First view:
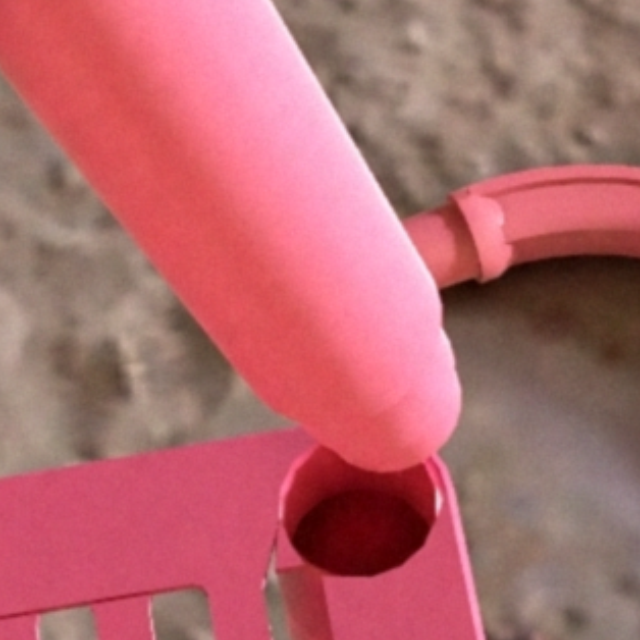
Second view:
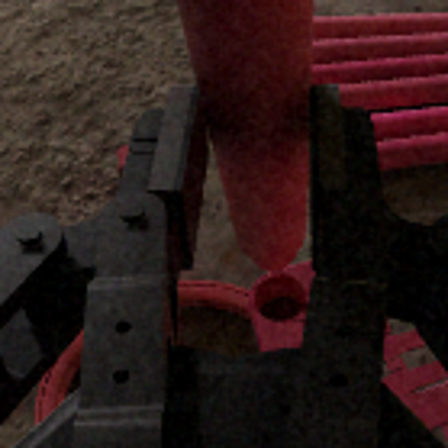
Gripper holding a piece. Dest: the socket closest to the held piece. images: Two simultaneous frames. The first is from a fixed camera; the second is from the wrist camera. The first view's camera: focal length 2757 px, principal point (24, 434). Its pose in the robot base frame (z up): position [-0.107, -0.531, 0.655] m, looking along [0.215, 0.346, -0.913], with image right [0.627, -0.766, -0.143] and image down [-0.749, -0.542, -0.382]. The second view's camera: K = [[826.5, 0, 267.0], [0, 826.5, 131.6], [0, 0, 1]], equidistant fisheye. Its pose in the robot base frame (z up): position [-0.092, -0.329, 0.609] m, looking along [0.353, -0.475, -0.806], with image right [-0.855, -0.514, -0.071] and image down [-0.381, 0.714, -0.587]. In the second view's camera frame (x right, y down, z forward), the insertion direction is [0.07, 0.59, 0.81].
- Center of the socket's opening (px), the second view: (279, 297)
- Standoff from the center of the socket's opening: 34.1 mm
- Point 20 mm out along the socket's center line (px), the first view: (352, 449)
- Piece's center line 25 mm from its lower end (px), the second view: (270, 229)
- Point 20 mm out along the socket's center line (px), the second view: (276, 276)
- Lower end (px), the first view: (390, 404)
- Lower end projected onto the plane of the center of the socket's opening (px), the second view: (277, 286)
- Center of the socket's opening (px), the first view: (357, 504)
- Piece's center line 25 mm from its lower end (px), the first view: (337, 326)

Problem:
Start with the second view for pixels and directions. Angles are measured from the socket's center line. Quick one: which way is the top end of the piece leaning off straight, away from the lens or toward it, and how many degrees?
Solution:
Toward the lens, 13°

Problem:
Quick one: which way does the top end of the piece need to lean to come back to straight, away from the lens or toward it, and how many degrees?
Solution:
Away from the lens, 13°
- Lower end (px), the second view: (272, 248)
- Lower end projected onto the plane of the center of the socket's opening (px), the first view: (395, 502)

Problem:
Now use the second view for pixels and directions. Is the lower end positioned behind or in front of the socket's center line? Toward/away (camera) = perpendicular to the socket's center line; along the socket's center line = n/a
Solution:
Behind

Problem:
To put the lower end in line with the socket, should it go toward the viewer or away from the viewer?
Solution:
Toward

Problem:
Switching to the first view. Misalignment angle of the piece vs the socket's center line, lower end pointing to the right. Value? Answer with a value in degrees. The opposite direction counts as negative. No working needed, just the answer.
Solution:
+13
